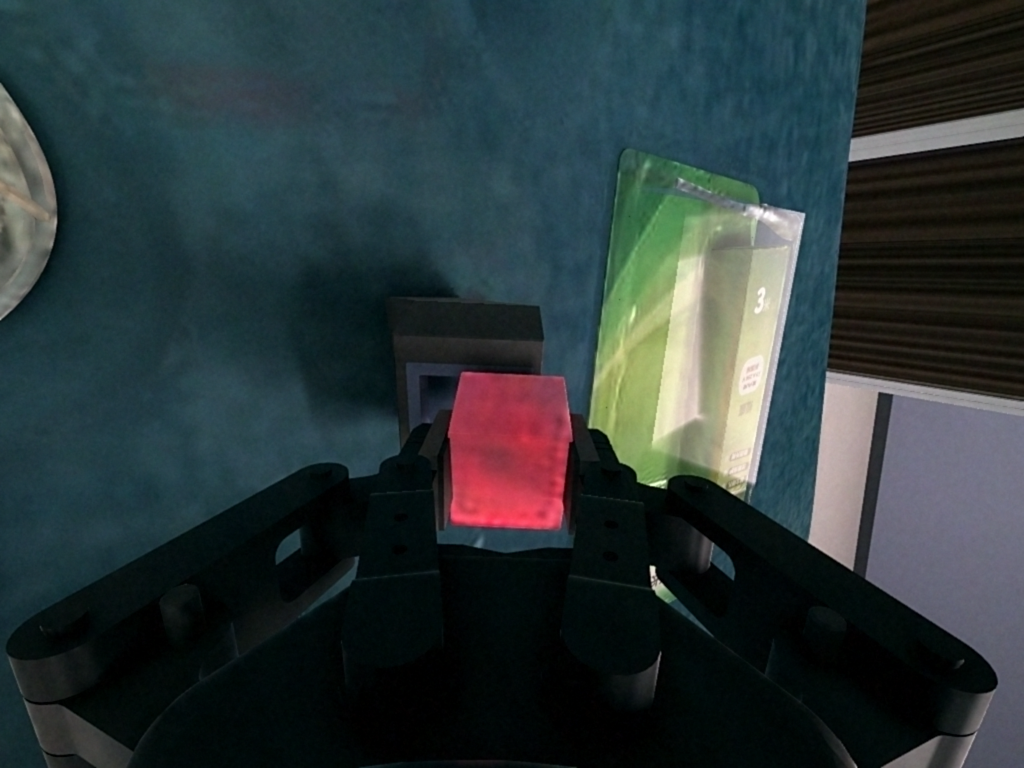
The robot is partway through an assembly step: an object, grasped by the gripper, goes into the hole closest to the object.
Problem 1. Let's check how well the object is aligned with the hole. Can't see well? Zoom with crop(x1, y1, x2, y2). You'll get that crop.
crop(330, 180, 670, 520)
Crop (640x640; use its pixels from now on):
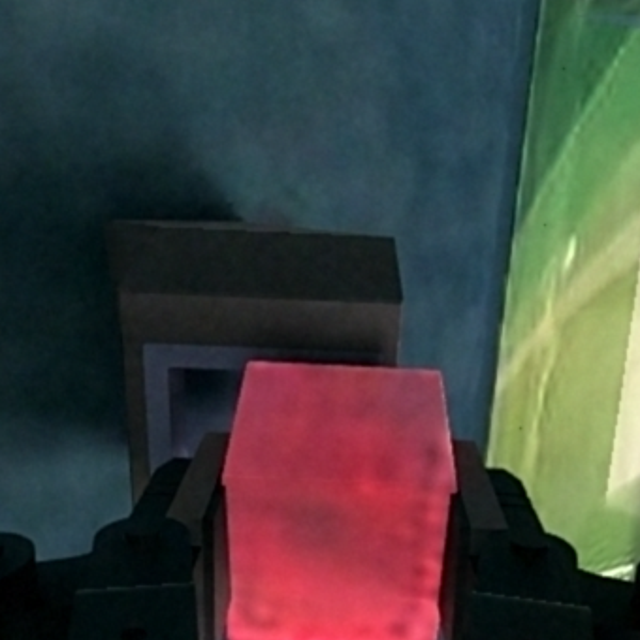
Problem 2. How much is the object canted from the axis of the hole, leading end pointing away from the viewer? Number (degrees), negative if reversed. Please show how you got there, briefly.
Leading end at [339, 447]
30 mm back along its center line: [335, 557]
If it were straight, that would be at [337, 542]
The difference has a component of 15.2 px away from the viewer
At about 5.16 px/mm, that's 15.2 / 5.16 = 2.9 mm
Its tail end leans asin(2.9 / 30) = 6° that way, so its leading end points toward the viewer
Final answer: -6
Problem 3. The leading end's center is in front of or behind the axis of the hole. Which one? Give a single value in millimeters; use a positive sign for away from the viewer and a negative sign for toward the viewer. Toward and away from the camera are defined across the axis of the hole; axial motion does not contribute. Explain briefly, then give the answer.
Leading end at [339, 447], hole at [262, 457]
Gap along the axis ≈ 5.3 mm
Pushed straight in, it lands at [340, 434]
Its miss has a component of 30.7 px toward the viewer
Scale that way ≈ 4.46 px/mm
Offset = 30.7 / 4.46 = 6.9 mm
Final answer: -6.9
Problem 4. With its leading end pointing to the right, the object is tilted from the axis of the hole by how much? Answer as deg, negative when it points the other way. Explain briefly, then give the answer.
Leading end at [339, 447]
30 mm back along its center line: [335, 557]
If it were straight, that would be at [337, 542]
The difference has a component of 0.2 px to the left
At about 6.28 px/mm, that's 0.2 / 6.28 = 0.0 mm
Its tail end leans asin(0.0 / 30) = 0° that way
Final answer: 0
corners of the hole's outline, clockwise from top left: [167, 366], [358, 374], [349, 540], [175, 533]
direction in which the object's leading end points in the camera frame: [0.02, -0.52, 0.85]
